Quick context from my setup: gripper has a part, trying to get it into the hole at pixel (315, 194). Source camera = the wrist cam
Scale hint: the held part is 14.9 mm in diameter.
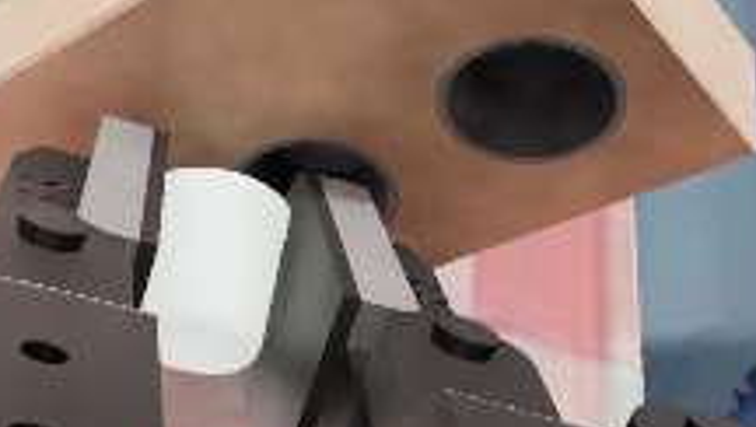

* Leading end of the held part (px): (220, 205)
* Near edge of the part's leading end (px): (223, 168)
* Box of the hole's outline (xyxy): [241, 144, 390, 239]
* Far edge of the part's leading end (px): (216, 239)
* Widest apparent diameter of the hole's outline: 150 px
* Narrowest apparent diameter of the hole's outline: 93 px
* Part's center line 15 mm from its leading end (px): (191, 337)
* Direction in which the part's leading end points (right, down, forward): [0.18, -0.89, 0.42]
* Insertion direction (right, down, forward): [0.14, -0.83, 0.54]
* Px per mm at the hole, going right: 9.4
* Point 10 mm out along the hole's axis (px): (304, 270)
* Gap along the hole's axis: 6.5 mm
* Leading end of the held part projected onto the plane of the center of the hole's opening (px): (229, 156)
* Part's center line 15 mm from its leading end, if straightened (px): (196, 328)
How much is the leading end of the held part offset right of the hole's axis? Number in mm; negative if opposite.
-9.5
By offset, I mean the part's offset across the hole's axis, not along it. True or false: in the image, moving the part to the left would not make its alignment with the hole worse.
False
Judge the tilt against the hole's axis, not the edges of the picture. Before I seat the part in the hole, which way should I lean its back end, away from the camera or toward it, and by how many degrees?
Toward the camera, by 8 degrees.
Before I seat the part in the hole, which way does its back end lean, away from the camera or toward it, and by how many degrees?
Away from the camera, by 8 degrees.
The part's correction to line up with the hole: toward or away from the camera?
Away
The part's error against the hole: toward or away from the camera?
Toward
